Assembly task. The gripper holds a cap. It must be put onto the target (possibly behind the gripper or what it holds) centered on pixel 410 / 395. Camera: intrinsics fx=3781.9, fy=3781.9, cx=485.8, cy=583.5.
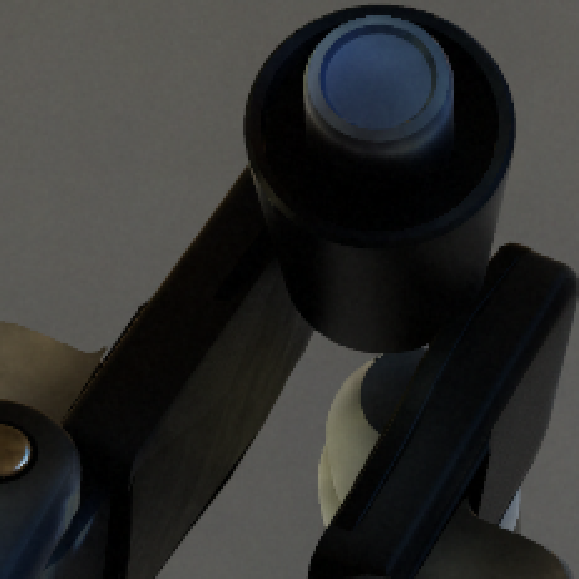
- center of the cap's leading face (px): (384, 264)
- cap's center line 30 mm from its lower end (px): (378, 80)
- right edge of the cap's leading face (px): (486, 255)
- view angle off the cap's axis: 25°
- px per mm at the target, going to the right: 12.6
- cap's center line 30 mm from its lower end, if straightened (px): (369, 113)
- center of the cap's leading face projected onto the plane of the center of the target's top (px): (391, 329)
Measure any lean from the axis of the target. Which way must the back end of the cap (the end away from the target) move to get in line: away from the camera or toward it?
Toward it
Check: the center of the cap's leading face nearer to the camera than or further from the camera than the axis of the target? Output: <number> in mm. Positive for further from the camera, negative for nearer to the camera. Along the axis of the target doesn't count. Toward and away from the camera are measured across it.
5.6
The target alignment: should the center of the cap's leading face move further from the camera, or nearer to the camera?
nearer
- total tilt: 5°
